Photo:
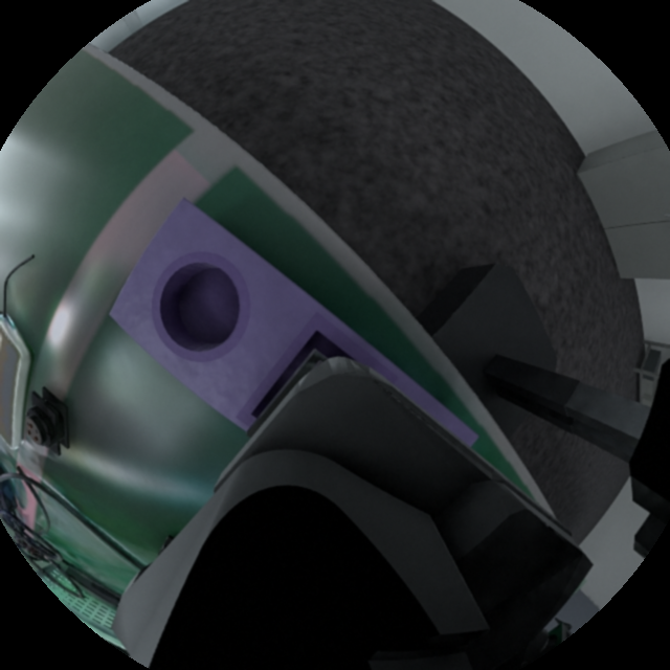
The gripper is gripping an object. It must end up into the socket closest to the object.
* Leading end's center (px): (313, 415)
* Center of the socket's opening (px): (317, 399)
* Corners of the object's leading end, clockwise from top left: (314, 348), (379, 396), (313, 467), (246, 430)
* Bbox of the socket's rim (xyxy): [250, 329, 383, 457]
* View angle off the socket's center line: 21.9°
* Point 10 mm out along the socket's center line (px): (318, 407)
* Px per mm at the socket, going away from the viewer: 1.9
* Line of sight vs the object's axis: 32.0°
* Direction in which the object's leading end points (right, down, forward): [-0.21, -0.24, 0.95]
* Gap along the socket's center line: 8 mm
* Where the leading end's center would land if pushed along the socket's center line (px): (312, 408)
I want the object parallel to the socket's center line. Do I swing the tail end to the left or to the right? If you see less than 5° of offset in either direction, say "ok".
ok
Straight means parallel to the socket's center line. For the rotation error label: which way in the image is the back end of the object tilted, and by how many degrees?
Right, 3.5°
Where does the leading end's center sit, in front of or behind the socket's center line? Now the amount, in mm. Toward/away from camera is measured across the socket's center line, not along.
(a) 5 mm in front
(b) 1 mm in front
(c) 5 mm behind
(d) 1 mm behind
c
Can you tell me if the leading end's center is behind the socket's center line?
Yes
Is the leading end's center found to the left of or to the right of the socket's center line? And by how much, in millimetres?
Left, 3 mm
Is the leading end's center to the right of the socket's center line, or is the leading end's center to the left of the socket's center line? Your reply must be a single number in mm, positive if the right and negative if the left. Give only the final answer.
-3
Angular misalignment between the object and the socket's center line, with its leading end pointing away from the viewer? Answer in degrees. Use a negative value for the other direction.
-6.7
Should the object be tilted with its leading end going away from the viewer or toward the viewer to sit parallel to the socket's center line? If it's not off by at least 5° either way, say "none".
Away
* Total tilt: 7.5°
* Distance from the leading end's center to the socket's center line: 5 mm
